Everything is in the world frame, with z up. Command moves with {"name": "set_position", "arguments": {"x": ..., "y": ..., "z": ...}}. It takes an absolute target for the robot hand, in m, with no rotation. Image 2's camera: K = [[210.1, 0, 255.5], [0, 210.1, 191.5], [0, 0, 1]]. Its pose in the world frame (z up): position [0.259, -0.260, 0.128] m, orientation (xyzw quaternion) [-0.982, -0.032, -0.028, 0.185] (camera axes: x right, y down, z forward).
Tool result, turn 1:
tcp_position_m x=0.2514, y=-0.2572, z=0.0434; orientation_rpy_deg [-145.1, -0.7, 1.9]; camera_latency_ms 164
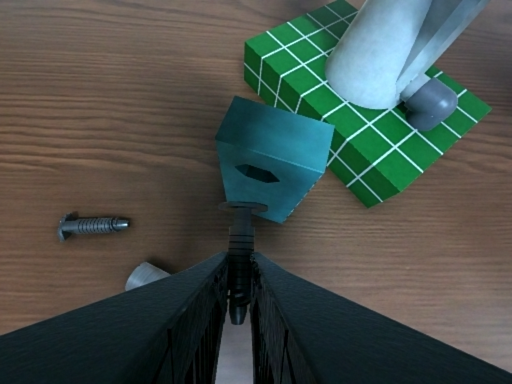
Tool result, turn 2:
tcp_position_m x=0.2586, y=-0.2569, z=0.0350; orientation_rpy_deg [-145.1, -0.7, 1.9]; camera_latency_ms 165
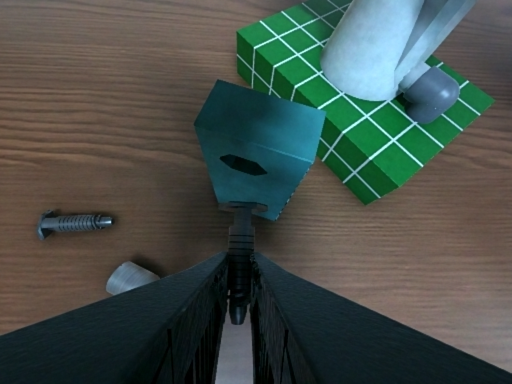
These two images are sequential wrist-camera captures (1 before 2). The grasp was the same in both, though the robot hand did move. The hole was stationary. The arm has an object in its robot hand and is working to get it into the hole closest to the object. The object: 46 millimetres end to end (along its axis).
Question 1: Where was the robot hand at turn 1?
x=0.2514, y=-0.2572, z=0.0434
